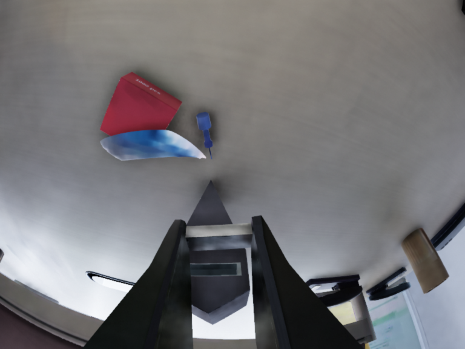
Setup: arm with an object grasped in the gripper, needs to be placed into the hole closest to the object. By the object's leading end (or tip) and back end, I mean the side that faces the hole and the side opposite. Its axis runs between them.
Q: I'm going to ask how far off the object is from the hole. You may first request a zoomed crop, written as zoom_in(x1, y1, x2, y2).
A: zoom_in(130, 189, 290, 349)
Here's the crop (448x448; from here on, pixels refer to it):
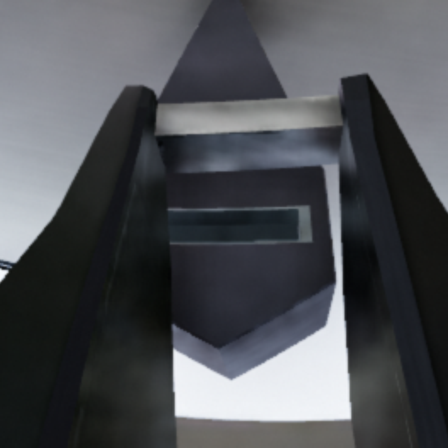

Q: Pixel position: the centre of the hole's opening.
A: [219, 226]

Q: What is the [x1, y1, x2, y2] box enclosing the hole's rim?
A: [138, 208, 300, 241]

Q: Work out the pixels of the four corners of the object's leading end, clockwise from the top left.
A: [167, 143], [342, 133], [347, 162], [166, 173]

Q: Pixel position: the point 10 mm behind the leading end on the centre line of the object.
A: [253, 120]

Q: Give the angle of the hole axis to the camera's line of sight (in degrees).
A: 27

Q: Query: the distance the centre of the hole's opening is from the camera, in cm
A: 11.7 cm

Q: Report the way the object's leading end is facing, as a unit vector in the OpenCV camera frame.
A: [-0.01, 0.79, 0.62]

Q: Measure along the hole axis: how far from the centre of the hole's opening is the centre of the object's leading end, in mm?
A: 21.4 mm

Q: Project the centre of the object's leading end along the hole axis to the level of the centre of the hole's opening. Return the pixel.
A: [259, 212]

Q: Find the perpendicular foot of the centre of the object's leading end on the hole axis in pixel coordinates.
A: [208, 170]

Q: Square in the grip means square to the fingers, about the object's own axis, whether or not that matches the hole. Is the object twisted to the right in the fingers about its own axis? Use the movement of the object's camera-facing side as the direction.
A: Yes

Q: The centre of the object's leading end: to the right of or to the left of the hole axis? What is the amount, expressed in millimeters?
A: 8.2 mm right

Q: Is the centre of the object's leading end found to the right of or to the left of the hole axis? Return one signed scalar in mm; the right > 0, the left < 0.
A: +8.2

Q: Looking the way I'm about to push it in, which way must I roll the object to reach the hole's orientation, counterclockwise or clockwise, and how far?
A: Clockwise, 2°.

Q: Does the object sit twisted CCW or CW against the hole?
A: It sits twisted 2° CCW.

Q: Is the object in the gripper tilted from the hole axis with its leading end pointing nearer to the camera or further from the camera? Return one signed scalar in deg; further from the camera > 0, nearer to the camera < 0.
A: 0

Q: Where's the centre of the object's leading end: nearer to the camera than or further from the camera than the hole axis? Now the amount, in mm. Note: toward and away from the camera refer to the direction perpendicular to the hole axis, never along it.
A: 2.1 mm further

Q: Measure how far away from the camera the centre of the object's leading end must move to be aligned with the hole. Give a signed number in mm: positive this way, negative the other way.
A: -2.1
